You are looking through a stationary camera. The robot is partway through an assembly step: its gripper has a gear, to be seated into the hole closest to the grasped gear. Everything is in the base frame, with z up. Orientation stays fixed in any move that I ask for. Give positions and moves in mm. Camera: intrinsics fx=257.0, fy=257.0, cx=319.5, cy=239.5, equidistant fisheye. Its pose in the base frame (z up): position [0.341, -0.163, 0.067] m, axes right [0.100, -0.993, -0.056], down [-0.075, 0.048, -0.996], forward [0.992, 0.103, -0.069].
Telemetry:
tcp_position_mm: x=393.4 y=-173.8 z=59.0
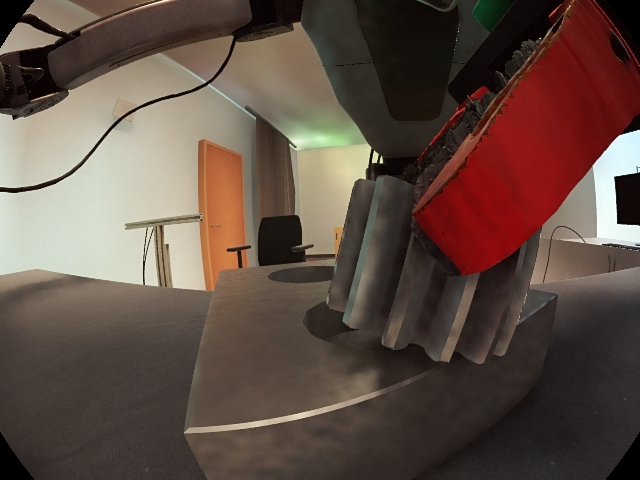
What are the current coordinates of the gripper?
x=393.4 y=-173.8 z=59.0

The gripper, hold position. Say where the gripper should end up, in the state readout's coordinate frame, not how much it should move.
x=393.4 y=-173.8 z=59.0
